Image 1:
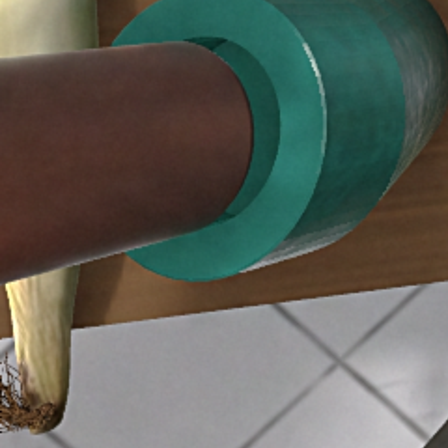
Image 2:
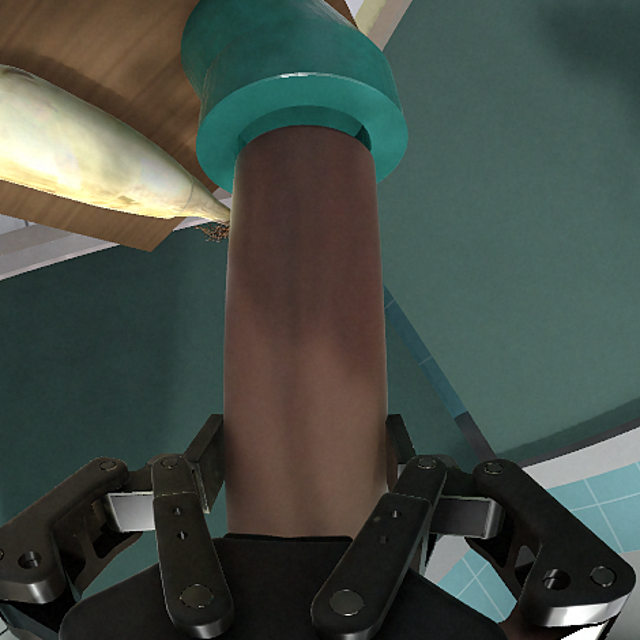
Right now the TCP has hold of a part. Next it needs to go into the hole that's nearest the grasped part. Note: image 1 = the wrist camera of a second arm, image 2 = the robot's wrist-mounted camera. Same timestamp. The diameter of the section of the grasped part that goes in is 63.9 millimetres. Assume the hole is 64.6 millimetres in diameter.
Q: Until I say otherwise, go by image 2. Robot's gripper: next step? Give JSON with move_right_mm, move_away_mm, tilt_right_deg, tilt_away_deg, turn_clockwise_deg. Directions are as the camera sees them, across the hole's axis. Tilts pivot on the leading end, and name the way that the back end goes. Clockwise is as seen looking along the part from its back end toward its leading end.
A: {"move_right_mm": -0.7, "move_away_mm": -0.4, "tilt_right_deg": 4, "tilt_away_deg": -5, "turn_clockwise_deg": 0}
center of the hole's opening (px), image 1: (199, 131)
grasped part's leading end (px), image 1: (185, 135)
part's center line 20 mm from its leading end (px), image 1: (126, 146)
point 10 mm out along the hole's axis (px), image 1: (173, 135)
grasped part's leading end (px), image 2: (305, 163)
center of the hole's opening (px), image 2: (302, 153)
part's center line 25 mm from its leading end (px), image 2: (304, 212)
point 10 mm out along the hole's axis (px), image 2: (304, 170)
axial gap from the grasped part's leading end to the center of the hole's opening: 5.8 mm
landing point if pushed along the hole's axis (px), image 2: (304, 153)
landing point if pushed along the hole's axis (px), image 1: (200, 133)
